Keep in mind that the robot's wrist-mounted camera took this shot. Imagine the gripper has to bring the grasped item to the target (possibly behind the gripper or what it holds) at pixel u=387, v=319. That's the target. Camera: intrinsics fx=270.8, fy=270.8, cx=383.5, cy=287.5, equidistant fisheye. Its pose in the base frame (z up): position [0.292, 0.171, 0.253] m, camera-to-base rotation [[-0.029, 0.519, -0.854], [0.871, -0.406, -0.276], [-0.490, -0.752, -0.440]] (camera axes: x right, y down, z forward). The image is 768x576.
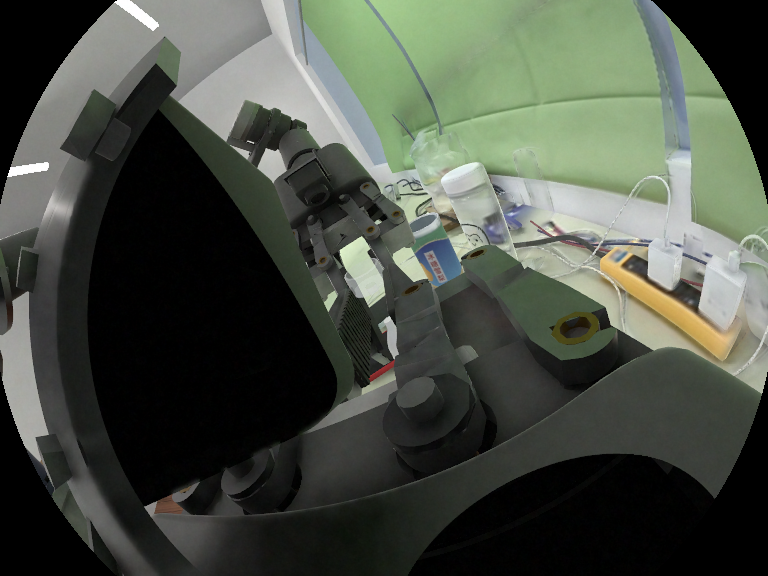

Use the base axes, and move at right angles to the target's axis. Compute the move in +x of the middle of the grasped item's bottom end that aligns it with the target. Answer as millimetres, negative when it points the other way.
6.7
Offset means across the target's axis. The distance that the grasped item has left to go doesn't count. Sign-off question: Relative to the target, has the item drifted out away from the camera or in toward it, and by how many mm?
Out away from the camera, 6.2 mm
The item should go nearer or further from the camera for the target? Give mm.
Nearer, 6.2 mm.
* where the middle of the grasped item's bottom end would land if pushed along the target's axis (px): (387, 312)
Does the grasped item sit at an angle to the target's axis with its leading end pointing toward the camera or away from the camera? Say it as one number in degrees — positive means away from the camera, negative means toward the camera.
1
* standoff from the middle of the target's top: 13.4 mm
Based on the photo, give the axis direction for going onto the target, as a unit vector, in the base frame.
[0.00, 0.00, -1.00]
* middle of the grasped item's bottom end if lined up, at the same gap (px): (374, 301)
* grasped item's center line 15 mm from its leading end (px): (362, 271)
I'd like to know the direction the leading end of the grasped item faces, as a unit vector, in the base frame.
[0.00, -0.06, -1.00]
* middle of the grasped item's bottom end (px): (375, 294)
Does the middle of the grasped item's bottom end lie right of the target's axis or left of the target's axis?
right
